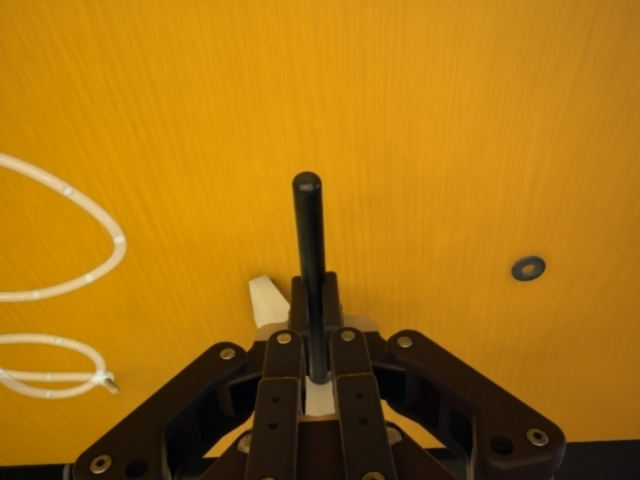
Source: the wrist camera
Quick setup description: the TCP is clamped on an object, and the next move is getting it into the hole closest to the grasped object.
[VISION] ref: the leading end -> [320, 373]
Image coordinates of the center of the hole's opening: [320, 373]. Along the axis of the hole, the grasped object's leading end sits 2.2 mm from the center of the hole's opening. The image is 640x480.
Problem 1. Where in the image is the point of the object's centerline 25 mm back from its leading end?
[318, 345]

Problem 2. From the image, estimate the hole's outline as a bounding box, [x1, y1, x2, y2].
[307, 362, 333, 384]

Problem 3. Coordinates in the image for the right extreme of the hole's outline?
[333, 373]

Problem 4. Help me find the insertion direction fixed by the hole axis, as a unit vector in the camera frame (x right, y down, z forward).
[0.02, 0.76, 0.65]

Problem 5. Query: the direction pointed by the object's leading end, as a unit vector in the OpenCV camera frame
[0.04, 0.71, 0.70]

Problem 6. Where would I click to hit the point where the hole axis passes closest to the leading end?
[320, 371]

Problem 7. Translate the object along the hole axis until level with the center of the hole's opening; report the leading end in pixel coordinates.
[320, 376]

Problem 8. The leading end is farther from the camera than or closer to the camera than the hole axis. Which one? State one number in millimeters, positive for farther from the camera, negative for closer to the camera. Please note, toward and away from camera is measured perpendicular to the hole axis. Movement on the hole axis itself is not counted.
-1.6

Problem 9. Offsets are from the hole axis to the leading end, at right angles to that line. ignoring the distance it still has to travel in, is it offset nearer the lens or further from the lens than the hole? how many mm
nearer the lens, 1.6 mm

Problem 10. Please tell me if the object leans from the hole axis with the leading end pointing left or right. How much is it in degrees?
1° right

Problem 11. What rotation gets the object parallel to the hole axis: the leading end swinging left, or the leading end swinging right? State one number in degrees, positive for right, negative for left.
-1

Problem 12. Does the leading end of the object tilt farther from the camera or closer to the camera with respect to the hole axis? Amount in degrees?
4° farther

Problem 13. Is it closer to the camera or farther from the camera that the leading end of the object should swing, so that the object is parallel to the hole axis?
Closer

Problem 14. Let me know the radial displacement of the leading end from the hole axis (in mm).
1.6
